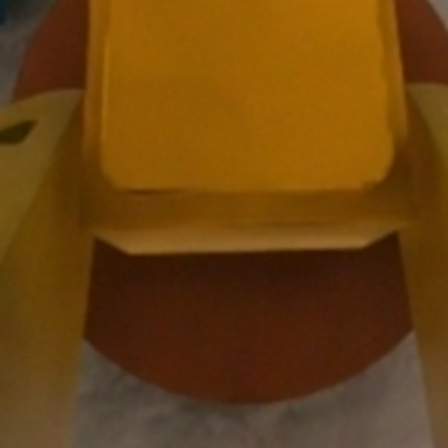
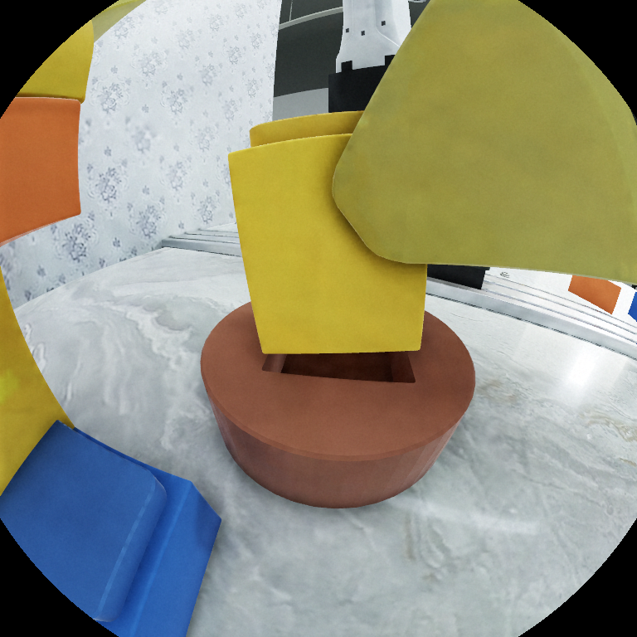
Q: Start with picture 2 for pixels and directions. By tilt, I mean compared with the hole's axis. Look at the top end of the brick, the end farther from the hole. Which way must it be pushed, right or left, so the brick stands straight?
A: Right
